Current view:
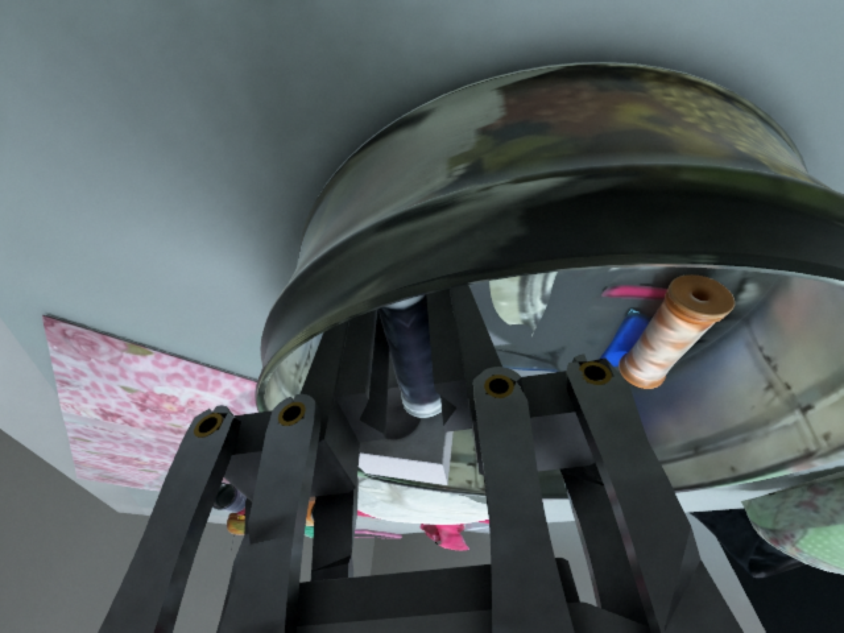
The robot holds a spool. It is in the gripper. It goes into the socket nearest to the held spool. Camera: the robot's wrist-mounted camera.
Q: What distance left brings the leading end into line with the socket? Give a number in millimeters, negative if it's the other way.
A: 14.2
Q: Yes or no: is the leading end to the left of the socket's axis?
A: no
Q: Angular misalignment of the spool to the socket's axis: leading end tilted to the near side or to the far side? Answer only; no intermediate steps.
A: near side
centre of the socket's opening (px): [395, 412]
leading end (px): [426, 399]
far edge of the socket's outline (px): [388, 388]
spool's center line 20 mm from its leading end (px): [418, 364]
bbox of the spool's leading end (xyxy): [403, 381, 449, 418]
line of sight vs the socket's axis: 24 deg
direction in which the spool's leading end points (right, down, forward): [0.17, 0.81, 0.57]
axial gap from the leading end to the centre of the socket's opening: 4.6 mm
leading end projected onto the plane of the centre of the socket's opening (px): [427, 403]
